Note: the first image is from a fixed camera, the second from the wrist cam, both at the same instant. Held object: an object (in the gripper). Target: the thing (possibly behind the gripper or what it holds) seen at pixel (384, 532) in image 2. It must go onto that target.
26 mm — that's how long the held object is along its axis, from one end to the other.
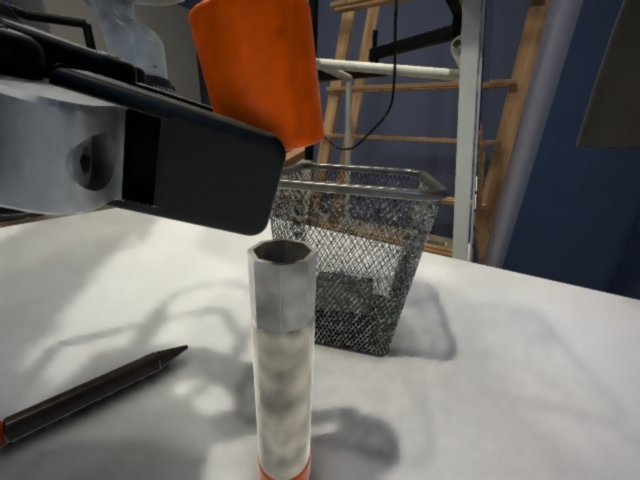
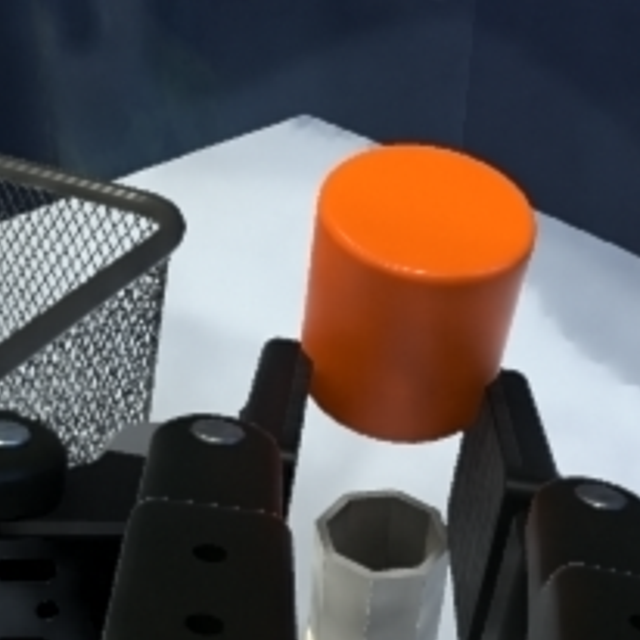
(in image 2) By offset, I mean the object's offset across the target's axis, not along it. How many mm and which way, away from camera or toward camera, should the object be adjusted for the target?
1.6 mm away from the camera.

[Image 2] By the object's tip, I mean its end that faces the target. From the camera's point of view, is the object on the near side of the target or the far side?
The near side.

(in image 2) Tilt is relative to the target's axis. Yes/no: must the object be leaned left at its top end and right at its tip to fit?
yes

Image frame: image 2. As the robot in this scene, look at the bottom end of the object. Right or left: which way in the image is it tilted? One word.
left

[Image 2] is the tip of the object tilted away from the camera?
yes
